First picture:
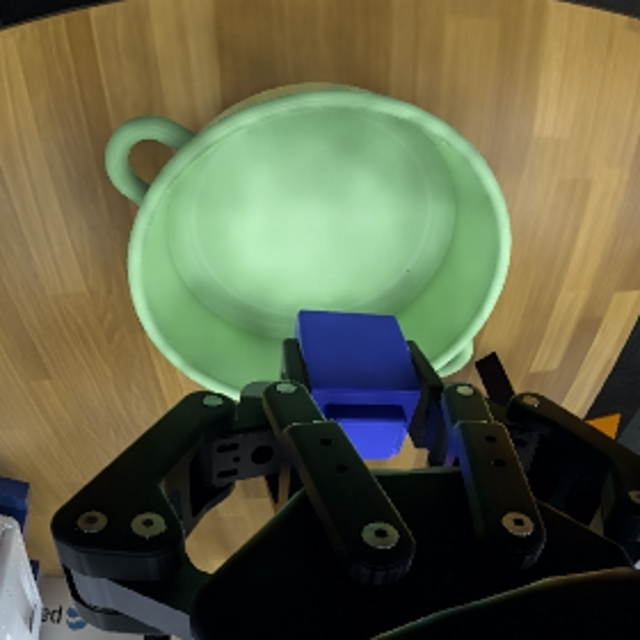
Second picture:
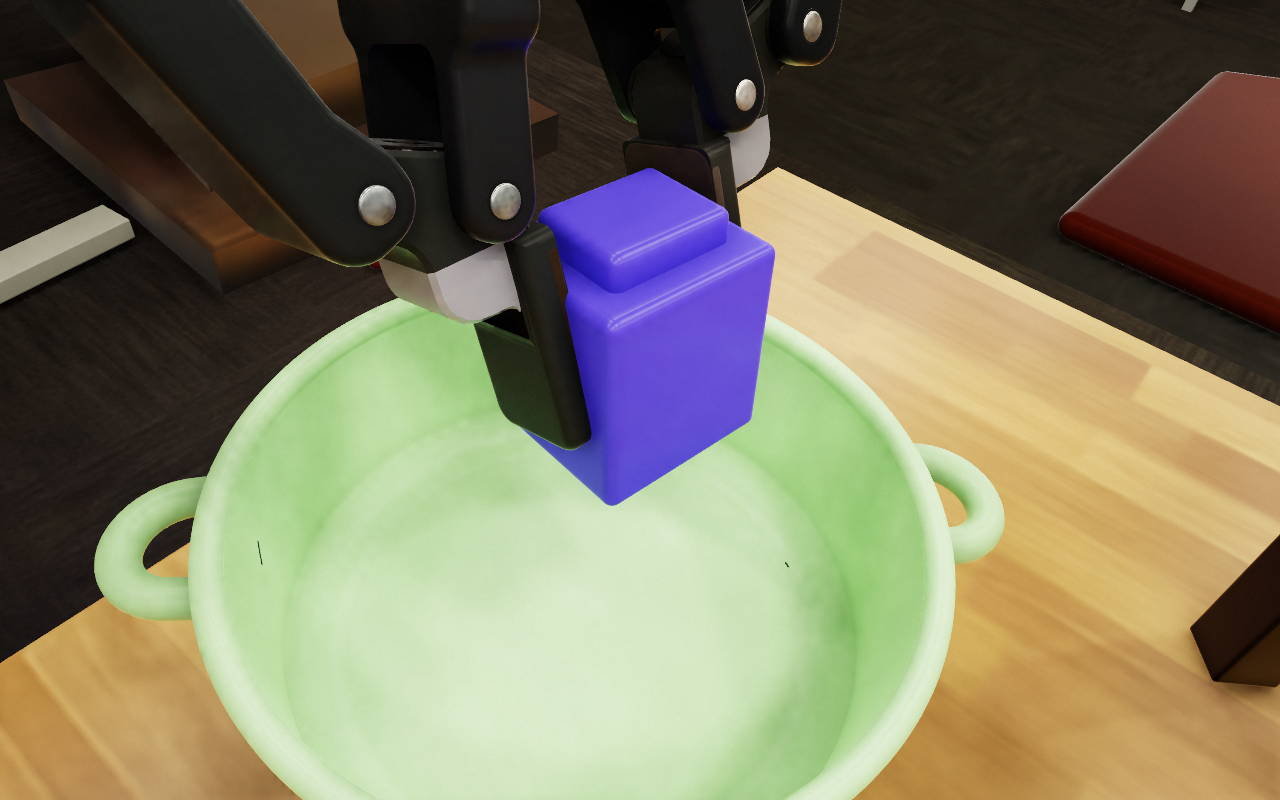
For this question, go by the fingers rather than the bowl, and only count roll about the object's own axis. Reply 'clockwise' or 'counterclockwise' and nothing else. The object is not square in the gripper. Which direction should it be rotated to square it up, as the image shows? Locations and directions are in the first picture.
counterclockwise
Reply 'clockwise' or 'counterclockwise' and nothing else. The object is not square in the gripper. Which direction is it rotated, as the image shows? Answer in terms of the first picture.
clockwise
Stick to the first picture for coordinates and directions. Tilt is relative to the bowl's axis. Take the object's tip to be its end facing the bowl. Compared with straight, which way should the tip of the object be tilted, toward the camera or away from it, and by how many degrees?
Toward the camera, 5°
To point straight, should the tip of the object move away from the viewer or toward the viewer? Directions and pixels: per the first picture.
toward
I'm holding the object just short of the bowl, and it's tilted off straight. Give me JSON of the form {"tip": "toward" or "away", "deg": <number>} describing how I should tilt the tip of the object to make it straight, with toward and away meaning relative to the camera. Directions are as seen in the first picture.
{"tip": "toward", "deg": 5}
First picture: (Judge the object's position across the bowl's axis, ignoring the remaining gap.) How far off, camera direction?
8 mm too far from the camera.
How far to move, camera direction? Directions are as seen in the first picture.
8 mm toward the camera.
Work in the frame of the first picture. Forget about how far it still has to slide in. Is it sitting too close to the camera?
No
